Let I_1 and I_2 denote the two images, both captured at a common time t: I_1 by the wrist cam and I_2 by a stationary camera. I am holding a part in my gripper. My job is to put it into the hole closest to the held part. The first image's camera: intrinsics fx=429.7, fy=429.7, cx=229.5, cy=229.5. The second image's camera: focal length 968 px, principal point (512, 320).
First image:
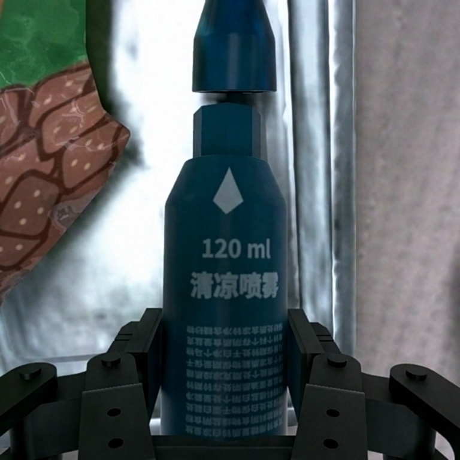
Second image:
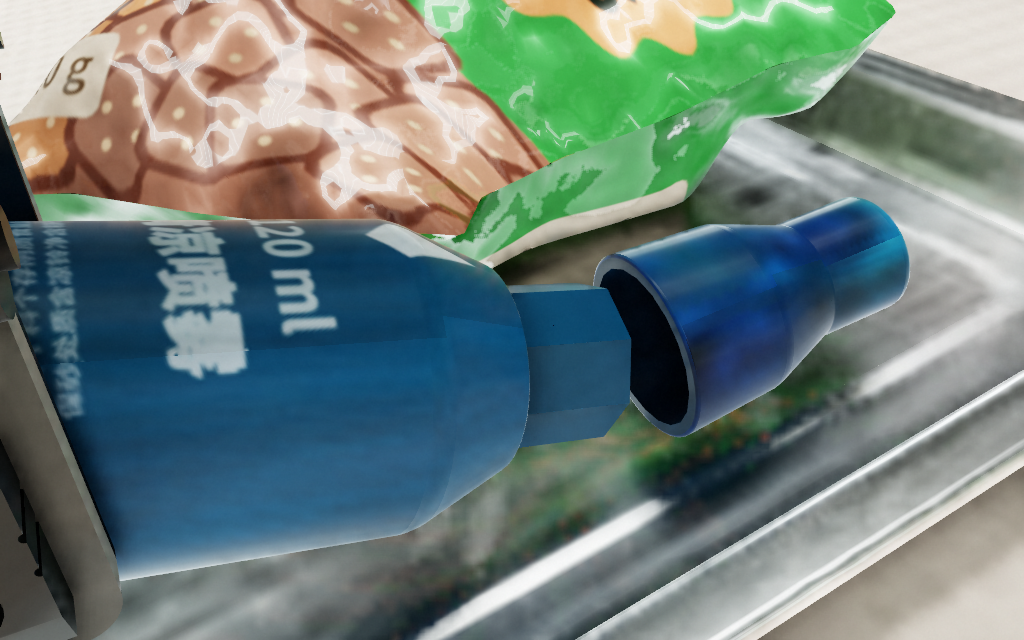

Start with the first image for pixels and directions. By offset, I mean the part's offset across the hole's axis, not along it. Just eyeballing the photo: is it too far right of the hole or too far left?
It's too far left.
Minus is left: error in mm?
-3 mm
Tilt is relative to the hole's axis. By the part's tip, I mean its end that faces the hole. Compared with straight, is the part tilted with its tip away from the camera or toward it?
It's tilted with its tip away from the camera.
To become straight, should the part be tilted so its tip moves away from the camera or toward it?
It should be tilted so its tip moves toward the camera.
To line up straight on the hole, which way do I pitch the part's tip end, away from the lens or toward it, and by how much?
Toward the lens, 20°
